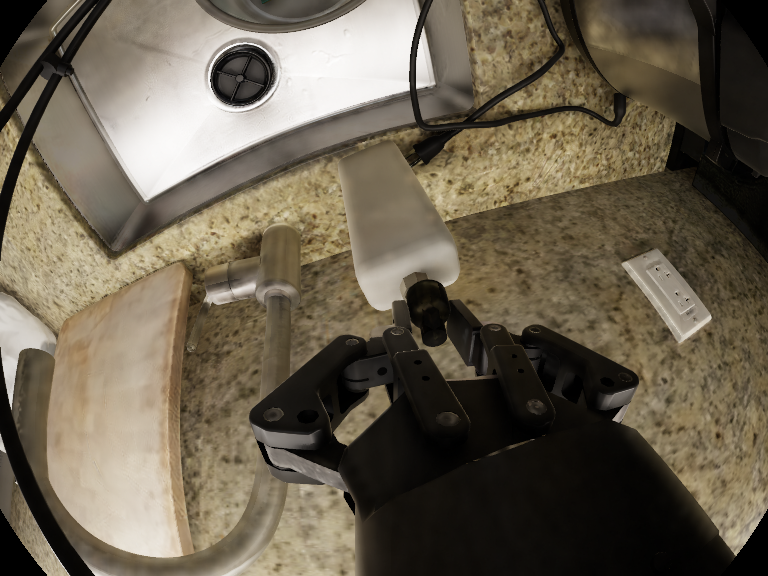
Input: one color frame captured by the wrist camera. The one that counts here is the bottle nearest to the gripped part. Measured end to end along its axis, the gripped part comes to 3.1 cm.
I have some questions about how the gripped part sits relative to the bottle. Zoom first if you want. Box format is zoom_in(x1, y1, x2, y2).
zoom_in(350, 250, 480, 380)
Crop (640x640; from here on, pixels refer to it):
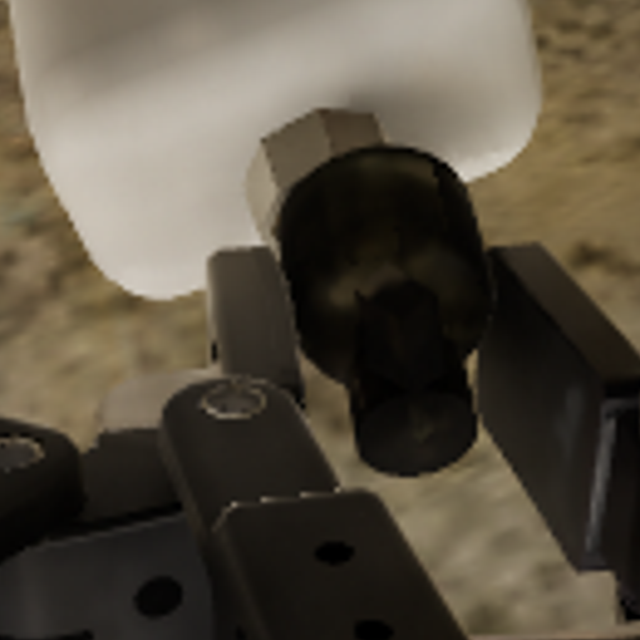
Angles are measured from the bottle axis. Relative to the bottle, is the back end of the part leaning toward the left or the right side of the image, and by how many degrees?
Toward the left side, 6 degrees
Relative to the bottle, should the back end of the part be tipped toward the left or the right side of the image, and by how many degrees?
Toward the right side, 6 degrees
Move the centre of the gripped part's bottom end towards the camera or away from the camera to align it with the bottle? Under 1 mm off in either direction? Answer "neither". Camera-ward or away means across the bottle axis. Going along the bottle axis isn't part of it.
away
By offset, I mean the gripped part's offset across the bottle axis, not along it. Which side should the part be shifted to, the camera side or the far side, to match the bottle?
The far side, 3.9 mm.
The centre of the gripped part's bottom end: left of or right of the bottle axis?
right
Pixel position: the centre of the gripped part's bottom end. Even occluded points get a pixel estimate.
(375, 226)
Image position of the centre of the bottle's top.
(337, 217)
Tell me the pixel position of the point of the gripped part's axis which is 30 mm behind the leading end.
(417, 434)
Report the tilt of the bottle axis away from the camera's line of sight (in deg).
51°
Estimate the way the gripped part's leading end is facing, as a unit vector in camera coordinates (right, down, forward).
[-0.05, -0.69, 0.72]
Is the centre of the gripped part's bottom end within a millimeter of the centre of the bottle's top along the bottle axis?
no
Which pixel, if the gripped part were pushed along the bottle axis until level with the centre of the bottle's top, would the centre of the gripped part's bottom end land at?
(361, 187)
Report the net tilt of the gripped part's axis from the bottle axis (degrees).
8°
